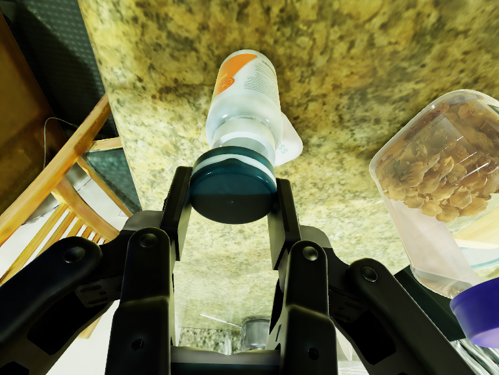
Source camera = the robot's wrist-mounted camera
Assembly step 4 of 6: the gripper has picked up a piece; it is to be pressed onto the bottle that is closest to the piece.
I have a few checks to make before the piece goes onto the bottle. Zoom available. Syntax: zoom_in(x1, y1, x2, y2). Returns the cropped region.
zoom_in(160, 90, 330, 260)
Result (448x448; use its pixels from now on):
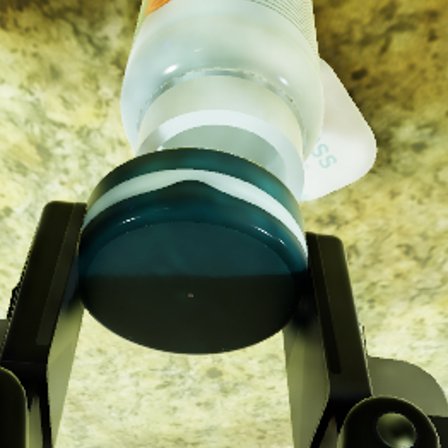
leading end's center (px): (195, 233)
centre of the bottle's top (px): (218, 182)
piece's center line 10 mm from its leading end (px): (192, 274)
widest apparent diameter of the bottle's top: 171 px
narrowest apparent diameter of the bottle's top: 129 px
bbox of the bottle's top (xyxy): [133, 110, 303, 241]
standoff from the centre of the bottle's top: 25 mm
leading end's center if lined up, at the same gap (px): (212, 268)
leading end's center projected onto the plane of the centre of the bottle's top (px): (203, 147)

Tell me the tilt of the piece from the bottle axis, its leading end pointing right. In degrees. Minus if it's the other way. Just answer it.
-1

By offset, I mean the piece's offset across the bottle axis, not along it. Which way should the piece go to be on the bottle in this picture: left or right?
right

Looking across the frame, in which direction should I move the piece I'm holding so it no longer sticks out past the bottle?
To the right.

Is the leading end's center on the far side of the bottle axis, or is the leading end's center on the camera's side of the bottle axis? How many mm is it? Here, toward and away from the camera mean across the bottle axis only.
camera's side, 9 mm

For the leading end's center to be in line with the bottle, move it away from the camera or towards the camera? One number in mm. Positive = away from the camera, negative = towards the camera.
+9
